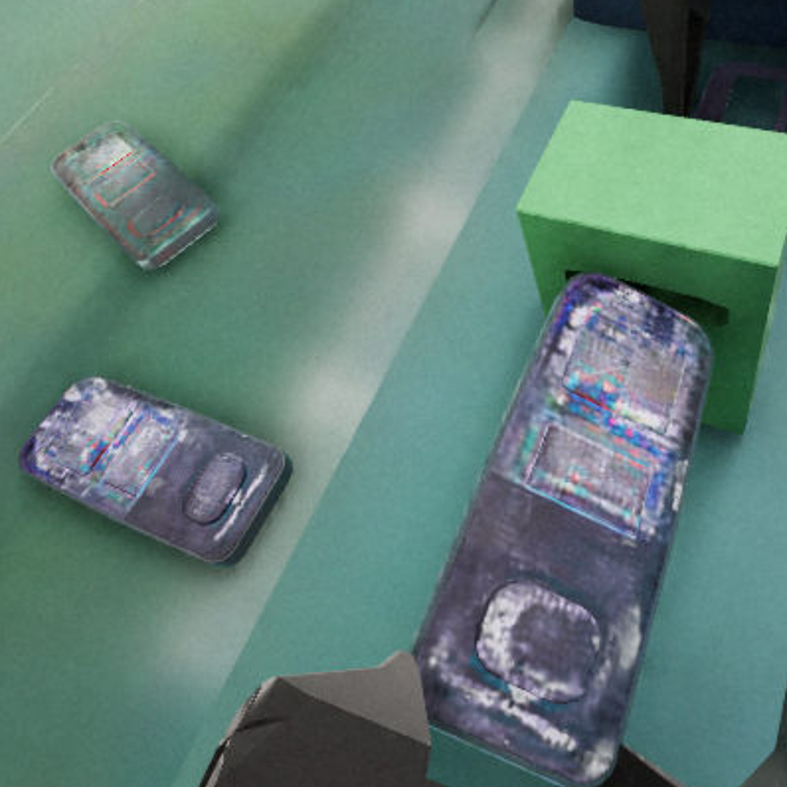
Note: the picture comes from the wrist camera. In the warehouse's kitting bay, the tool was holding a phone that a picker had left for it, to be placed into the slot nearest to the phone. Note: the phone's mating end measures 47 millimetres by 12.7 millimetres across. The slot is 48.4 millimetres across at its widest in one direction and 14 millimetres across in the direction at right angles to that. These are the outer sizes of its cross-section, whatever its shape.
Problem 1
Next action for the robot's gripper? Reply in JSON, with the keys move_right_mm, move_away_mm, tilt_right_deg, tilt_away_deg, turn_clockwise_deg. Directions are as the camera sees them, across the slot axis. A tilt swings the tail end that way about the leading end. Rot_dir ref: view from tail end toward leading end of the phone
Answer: {"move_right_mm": 0.0, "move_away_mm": 0.5, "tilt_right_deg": -2, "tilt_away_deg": 6, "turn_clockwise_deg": -26}

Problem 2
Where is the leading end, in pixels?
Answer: (642, 301)

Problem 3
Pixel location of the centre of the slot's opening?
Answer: (644, 297)

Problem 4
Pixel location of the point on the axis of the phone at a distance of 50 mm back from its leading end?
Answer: (592, 456)

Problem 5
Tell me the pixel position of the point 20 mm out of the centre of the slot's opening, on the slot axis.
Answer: (622, 356)

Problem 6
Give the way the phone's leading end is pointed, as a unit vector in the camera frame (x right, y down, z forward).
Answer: [0.33, -0.75, 0.57]

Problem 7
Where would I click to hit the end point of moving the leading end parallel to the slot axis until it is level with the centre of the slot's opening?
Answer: (644, 297)

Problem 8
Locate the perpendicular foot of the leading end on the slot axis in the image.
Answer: (642, 302)
